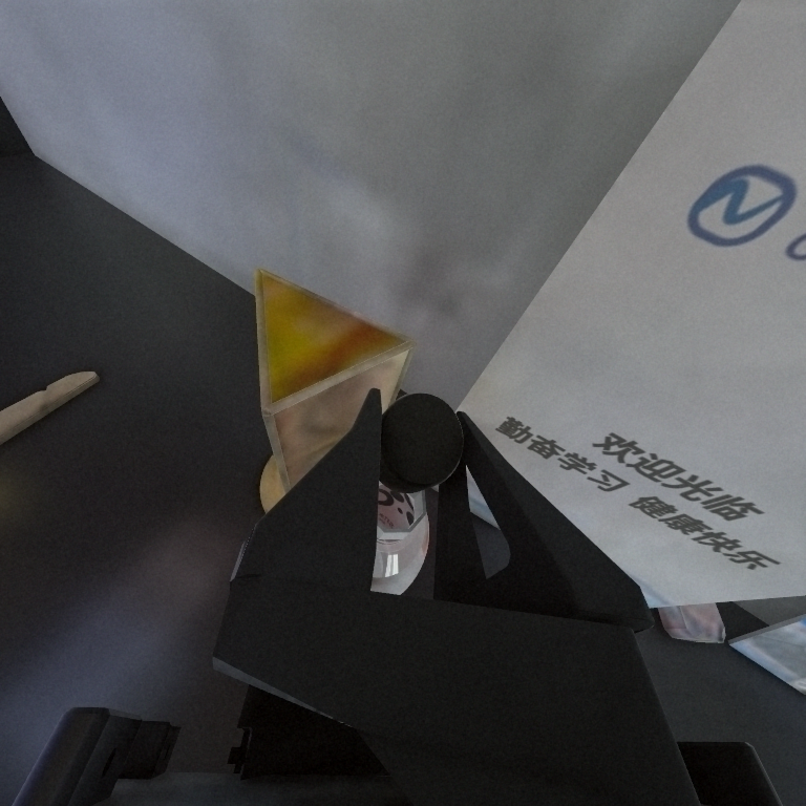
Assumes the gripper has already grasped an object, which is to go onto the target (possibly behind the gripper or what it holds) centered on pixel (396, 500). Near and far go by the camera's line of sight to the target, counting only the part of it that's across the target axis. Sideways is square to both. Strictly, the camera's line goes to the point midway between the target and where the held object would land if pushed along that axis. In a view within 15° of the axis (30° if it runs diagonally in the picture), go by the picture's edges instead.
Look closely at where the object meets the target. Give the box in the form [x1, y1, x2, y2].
[310, 360, 540, 590]
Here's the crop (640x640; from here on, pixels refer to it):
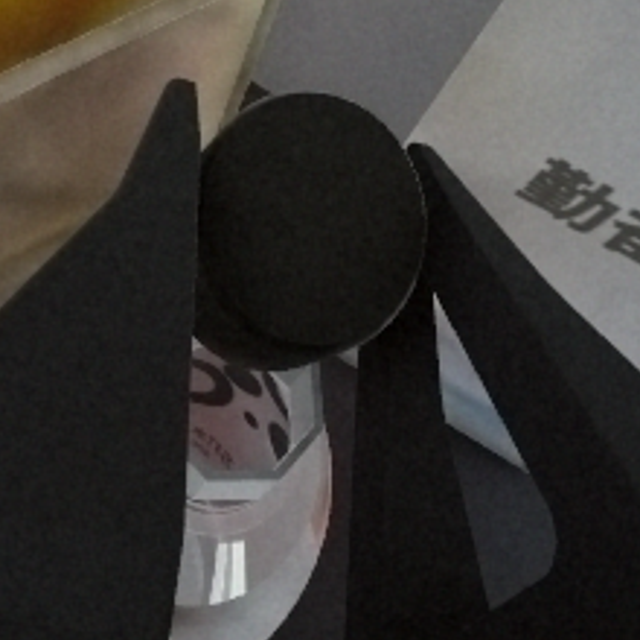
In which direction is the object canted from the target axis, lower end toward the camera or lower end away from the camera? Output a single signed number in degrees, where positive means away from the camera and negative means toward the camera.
9.6
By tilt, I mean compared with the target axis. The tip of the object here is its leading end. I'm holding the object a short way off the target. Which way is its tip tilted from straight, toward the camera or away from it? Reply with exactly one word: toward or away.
away
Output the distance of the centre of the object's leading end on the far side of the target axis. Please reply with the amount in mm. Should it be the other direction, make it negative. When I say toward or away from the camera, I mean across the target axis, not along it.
9.1
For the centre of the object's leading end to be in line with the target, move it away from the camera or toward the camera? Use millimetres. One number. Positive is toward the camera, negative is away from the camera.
9.1
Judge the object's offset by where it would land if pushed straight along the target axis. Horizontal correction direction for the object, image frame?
right
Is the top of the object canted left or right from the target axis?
right
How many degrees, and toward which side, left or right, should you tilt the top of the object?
10.9 degrees, left
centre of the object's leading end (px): (273, 244)
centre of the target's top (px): (239, 391)
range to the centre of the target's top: 14.5 cm
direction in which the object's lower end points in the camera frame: [-0.30, 0.31, 0.90]
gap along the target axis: 27.1 mm
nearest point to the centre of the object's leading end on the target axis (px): (284, 326)
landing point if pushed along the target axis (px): (231, 319)
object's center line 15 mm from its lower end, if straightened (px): (303, 189)
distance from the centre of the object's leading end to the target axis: 11.3 mm
